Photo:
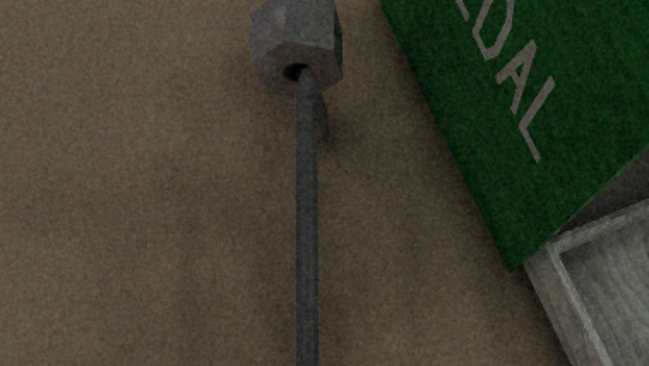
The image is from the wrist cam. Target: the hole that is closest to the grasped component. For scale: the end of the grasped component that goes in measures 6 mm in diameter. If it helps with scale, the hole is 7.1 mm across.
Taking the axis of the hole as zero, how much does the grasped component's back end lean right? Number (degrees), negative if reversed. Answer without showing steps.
0
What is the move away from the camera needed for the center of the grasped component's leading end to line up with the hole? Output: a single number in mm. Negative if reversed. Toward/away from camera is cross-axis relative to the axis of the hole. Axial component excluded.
5
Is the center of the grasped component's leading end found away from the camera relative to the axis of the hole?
No
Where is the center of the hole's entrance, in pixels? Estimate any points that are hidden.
[297, 72]
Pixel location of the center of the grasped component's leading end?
[305, 69]
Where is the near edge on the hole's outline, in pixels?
[297, 64]
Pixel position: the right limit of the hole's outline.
[310, 72]
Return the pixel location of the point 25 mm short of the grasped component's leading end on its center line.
[306, 155]
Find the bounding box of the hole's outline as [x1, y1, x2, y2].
[284, 64, 310, 80]
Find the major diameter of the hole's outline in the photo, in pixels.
25 px
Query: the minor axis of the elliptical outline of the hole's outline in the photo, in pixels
16 px
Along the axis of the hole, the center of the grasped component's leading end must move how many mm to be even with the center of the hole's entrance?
3 mm
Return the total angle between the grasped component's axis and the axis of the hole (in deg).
1 degree
